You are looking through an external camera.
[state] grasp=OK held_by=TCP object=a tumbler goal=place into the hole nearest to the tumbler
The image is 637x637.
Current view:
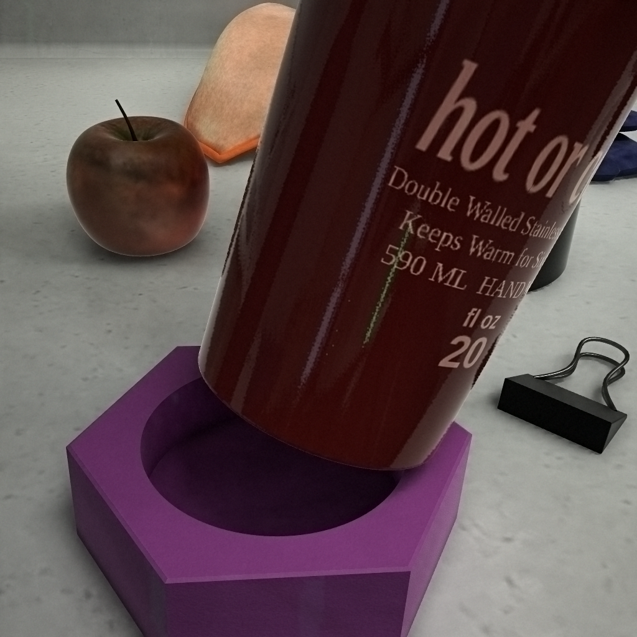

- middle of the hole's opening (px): (275, 438)
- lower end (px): (318, 398)
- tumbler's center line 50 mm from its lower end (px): (388, 230)
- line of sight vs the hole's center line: 51 degrees
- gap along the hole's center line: 13.5 mm
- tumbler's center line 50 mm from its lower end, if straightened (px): (329, 231)
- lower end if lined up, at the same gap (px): (276, 399)
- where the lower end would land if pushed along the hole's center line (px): (315, 437)
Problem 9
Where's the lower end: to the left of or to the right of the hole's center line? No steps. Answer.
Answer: right
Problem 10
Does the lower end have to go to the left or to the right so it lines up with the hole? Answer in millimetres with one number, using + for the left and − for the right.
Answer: 11.3
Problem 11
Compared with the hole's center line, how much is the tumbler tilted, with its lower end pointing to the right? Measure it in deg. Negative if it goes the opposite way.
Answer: -18
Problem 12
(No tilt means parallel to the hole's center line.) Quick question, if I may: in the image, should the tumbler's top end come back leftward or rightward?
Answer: It should come back 18° leftward.
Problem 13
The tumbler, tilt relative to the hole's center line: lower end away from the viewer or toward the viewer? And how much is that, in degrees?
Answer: toward, 12 degrees
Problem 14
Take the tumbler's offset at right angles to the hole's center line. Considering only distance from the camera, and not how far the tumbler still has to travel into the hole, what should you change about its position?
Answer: Move it closer to the camera
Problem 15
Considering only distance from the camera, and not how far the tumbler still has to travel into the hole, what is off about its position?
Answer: It is too far from the camera
